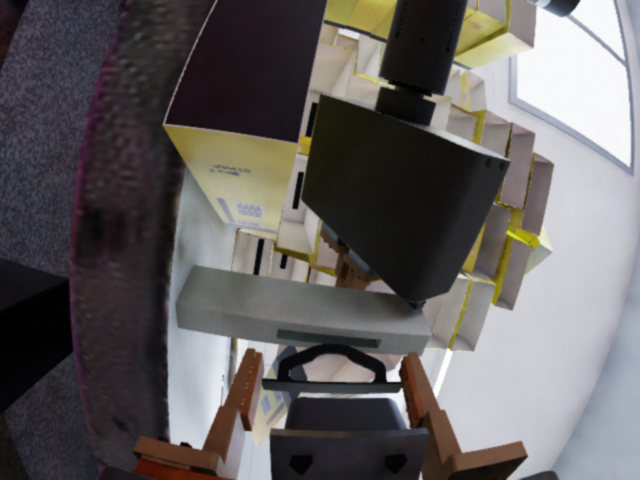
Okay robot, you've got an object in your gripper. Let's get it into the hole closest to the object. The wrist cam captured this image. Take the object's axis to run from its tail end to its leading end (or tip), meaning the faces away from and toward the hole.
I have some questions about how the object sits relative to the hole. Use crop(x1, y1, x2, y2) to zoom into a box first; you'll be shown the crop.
crop(190, 250, 390, 450)
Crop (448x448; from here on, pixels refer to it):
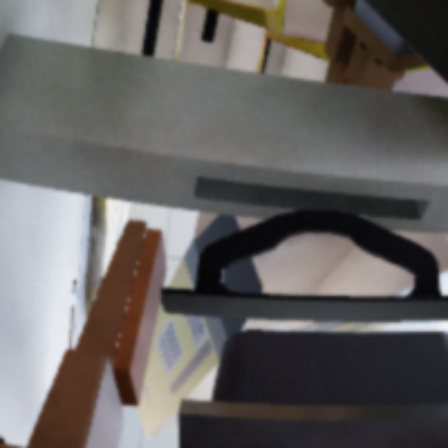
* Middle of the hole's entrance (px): (314, 201)
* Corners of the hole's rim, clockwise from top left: (197, 176), (430, 200), (420, 220), (193, 197)
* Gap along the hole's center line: 8.7 mm
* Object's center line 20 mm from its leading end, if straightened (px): (326, 285)

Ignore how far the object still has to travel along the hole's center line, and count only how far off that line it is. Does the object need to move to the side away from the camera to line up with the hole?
Yes

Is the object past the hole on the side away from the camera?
No

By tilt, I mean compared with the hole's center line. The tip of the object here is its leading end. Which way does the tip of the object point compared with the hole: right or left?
Right

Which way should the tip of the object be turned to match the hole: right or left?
Left
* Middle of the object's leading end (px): (319, 212)
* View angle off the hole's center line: 48 degrees

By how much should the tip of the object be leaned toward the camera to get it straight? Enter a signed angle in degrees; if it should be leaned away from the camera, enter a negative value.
-7°

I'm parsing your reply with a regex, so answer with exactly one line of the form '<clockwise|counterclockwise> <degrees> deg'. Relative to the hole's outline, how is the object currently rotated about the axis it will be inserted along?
counterclockwise 11 deg

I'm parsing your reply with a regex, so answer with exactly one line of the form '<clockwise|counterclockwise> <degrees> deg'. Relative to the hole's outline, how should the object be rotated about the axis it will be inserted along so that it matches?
clockwise 11 deg
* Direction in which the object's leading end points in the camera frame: [0.03, -0.60, 0.80]
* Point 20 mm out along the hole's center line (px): (320, 268)
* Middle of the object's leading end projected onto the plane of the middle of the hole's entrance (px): (316, 183)

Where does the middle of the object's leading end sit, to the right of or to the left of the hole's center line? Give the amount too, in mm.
Right, 0.9 mm
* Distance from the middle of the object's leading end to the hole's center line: 6.1 mm
